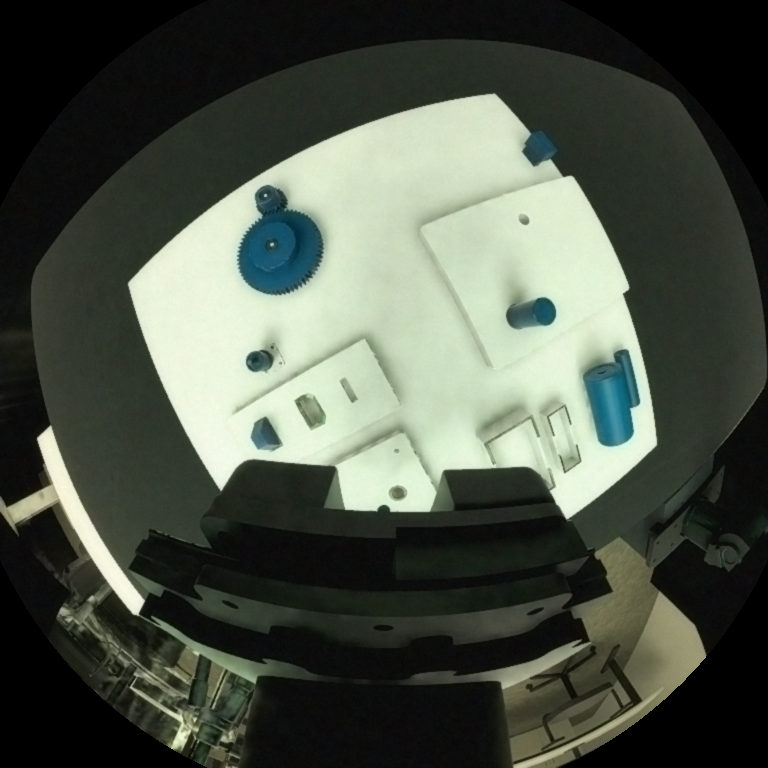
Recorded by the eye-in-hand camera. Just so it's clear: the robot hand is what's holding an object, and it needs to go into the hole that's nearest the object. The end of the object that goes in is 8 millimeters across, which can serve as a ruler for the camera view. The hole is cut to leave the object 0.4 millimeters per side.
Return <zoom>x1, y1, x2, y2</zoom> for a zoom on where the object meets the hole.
<zoom>330, 450, 430, 550</zoom>
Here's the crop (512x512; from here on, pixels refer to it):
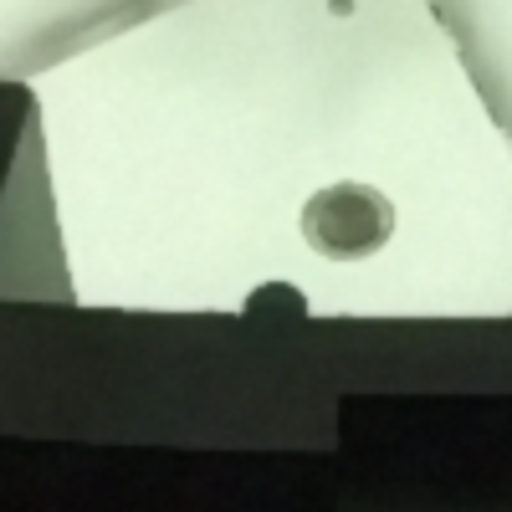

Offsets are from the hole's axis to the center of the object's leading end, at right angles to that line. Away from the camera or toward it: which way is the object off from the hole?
toward

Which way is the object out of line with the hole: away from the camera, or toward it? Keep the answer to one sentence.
It is out of line toward the camera.

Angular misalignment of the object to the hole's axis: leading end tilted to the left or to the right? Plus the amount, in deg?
Can't tell exactly from this view: somewhere between 38 deg left and 6 deg right. I'd look again from closer, or from another side.

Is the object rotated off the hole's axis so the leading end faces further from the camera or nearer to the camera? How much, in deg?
Unclear from this view: somewhere between 3 deg nearer and 41 deg further. I'd look again from closer, or from another side.

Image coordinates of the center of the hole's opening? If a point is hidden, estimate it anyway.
(349, 221)

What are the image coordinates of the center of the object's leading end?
(275, 309)

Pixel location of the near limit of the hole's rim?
(348, 193)

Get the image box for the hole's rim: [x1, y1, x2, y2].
[317, 193, 381, 248]

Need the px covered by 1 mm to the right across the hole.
7.2

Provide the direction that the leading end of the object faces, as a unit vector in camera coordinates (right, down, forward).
[0.00, 0.02, 1.00]

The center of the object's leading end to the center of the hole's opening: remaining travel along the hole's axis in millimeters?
28.0 mm

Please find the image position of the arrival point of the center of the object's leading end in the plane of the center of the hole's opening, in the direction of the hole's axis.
(274, 203)

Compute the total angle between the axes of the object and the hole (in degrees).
8
